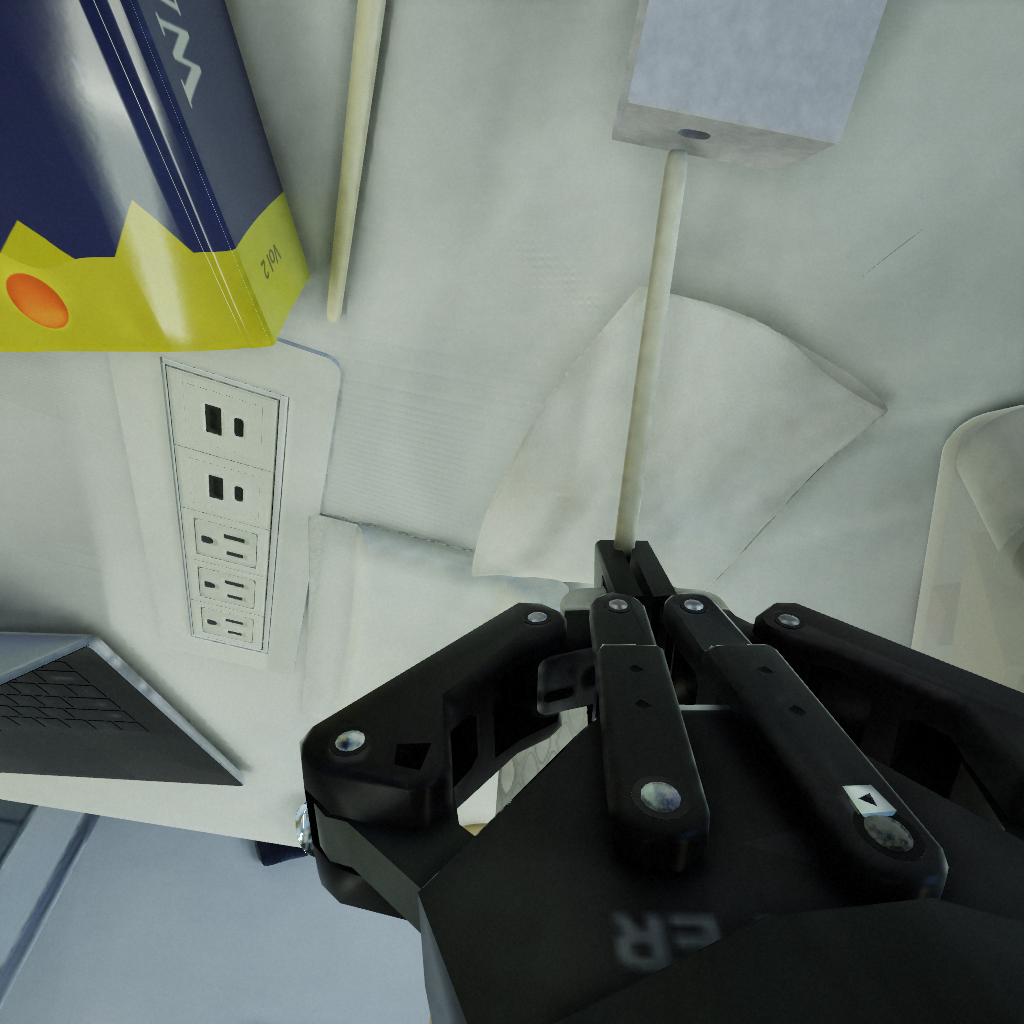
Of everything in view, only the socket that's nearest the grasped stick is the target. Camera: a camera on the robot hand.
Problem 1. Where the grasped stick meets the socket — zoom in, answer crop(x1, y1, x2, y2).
crop(590, 60, 770, 240)
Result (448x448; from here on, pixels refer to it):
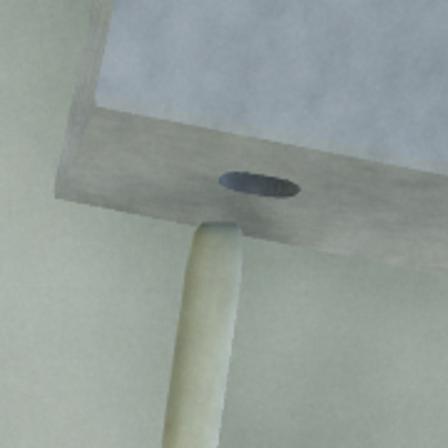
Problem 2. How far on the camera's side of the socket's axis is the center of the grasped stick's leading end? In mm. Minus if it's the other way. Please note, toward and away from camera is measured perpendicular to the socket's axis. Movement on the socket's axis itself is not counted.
-4.5
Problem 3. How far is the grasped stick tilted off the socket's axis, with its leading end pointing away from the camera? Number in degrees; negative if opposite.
-14.3
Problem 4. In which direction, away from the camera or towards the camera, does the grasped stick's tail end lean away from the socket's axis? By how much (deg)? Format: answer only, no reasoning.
away, 14.3°
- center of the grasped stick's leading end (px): (219, 222)
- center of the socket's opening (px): (259, 185)
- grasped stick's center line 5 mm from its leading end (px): (209, 298)
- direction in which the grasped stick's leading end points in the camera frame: [0.00, -0.83, -0.56]
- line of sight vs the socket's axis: 76.4°
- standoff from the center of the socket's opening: 1.7 mm
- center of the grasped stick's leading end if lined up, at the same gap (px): (252, 211)
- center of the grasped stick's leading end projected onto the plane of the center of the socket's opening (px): (225, 197)
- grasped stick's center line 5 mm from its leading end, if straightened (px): (200, 296)
